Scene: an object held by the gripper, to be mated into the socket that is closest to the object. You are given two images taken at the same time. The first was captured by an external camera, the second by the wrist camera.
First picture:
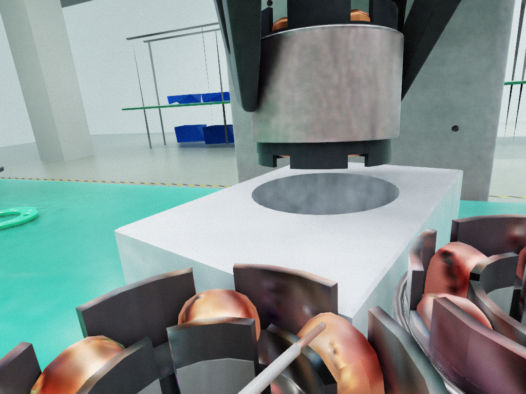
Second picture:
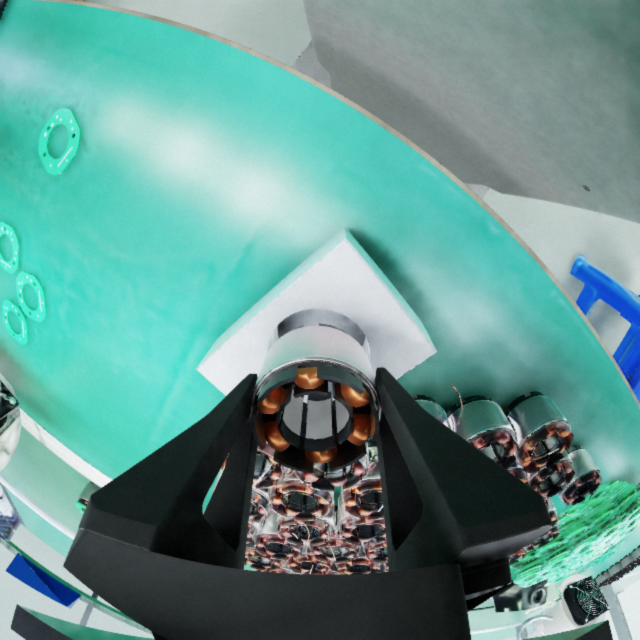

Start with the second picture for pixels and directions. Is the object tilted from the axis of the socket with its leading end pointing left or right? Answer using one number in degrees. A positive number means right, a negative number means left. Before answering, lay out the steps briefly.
Leading end at x=317, y=368
30 mm back along its center line: x=315, y=409
If it were straight, that would be at x=311, y=414
The difference has a component of 3.8 px right
At about 2.9 px/mm, that's 3.8 / 2.9 = 1.3 mm
Its back end leans asin(1.3 / 30) = 2° that way, so its leading end points left
So: -2
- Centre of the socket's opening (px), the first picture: x=322, y=189
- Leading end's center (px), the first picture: x=322, y=161
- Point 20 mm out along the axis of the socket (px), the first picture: x=321, y=127
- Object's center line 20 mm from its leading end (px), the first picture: x=322, y=95
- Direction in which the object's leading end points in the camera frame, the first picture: [0.03, 0.98, 0.21]
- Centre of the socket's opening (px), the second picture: x=318, y=356
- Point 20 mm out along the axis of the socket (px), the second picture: x=315, y=381
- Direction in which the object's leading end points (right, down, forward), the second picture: [0.01, -0.34, 0.94]
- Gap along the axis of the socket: 9.5 mm
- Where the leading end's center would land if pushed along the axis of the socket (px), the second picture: x=318, y=356
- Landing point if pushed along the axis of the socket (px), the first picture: x=322, y=189

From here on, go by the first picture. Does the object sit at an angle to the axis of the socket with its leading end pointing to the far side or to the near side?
Near side

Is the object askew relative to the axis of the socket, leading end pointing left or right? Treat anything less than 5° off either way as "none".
none
